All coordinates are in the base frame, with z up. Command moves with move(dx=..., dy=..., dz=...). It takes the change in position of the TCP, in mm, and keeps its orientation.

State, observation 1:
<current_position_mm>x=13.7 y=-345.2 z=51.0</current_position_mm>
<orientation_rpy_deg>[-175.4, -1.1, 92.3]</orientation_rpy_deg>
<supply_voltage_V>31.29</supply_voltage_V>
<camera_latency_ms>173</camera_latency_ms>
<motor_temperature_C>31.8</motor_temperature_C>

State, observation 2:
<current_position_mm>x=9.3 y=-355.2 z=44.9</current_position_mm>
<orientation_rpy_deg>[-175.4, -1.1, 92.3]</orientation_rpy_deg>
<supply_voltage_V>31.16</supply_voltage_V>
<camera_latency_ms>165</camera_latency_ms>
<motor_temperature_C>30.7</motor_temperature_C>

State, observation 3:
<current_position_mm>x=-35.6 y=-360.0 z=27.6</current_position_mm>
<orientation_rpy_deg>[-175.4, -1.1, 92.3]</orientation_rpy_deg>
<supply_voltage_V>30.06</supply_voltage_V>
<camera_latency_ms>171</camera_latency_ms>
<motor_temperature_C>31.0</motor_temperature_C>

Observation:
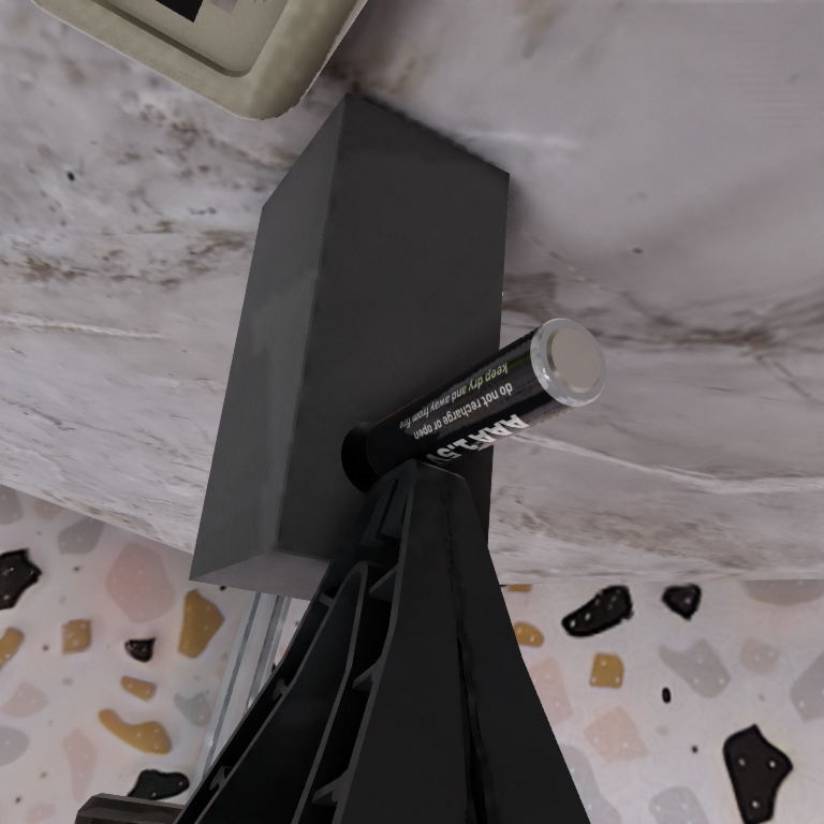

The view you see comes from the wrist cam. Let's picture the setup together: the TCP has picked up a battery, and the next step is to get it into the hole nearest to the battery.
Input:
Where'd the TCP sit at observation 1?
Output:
x=13.7 y=-345.2 z=51.0
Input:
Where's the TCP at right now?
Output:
x=-35.6 y=-360.0 z=27.6
